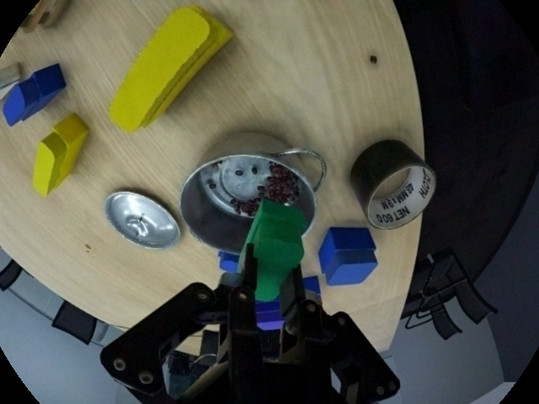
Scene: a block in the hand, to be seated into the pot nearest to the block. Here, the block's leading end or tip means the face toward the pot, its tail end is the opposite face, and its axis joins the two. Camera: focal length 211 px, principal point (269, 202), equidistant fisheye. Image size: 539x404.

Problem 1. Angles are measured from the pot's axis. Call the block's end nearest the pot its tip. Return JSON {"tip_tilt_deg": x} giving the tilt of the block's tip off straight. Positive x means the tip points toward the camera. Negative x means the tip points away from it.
{"tip_tilt_deg": -13}

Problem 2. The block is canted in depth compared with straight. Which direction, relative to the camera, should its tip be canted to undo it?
Toward the camera

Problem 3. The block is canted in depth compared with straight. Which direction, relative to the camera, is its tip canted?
Away from the camera

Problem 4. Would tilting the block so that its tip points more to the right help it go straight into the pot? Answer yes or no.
no

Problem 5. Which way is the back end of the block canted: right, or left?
It's canted left.

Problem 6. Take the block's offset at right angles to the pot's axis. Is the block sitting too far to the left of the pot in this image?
No

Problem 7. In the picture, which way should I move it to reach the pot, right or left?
left

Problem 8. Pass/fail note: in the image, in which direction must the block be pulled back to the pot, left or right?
Left
